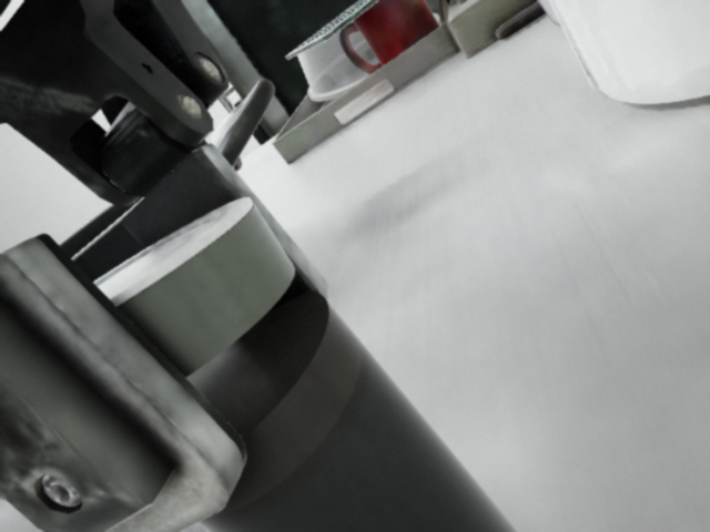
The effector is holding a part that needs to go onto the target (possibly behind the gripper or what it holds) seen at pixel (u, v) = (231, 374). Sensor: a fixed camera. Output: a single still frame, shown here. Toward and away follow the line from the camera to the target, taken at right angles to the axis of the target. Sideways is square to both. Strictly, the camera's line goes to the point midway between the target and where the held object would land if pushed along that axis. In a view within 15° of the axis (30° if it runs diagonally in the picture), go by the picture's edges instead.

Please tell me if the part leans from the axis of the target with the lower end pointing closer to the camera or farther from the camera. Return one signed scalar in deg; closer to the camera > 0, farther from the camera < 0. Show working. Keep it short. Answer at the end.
Lower end at (184, 334)
10 mm back along its center line: (146, 282)
If it were straight, that would be at (139, 288)
The difference has a component of 0.6 px farther from the camera
At about 1.14 px/mm, that's 0.6 / 1.14 = 0.5 mm
Its back end leans asin(0.5 / 10) = 3° that way, so its lower end points closer to the camera
So: +3
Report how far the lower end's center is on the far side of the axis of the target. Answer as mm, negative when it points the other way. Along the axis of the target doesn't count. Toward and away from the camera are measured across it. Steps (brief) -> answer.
Lower end at (184, 334), target at (231, 374)
Gap along the axis ≈ 10.9 mm
Pushed straight on, it lands at (229, 380)
Its miss has a component of 3.4 px closer to the camera
Scale that way ≈ 2.25 px/mm
Offset = 3.4 / 2.25 = 1.5 mm
So: -1.5
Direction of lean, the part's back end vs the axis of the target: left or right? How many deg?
right, 8°
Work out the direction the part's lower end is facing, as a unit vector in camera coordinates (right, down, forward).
[0.49, 0.83, 0.28]
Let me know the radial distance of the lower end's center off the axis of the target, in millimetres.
1.7 mm
